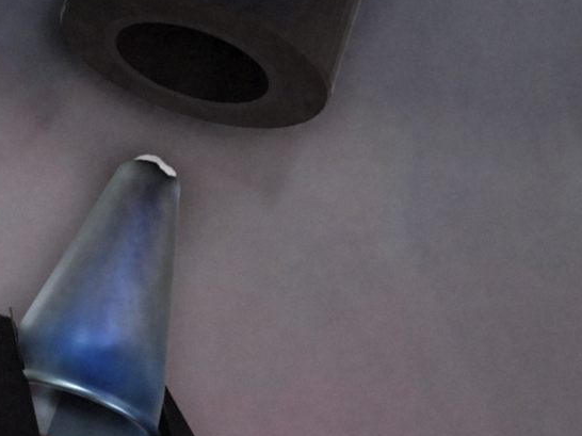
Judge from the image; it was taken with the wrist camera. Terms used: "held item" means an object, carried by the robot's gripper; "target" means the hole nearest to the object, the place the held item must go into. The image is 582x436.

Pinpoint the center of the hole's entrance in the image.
x=191, y=65
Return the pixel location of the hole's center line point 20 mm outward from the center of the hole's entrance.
x=131, y=234
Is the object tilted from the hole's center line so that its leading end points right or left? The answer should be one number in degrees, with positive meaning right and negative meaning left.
-0.8
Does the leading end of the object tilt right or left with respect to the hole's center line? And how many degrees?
0.8° left
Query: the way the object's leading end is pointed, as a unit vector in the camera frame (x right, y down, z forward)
[0.31, -0.84, 0.44]
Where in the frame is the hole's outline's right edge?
x=267, y=91
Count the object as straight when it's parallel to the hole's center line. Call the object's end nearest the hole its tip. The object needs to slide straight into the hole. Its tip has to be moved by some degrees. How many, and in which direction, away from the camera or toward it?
12.5 degrees, toward the camera.
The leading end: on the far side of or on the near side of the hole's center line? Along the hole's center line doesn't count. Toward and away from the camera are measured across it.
Far side
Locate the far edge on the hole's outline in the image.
x=180, y=93
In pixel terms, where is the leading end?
x=154, y=163
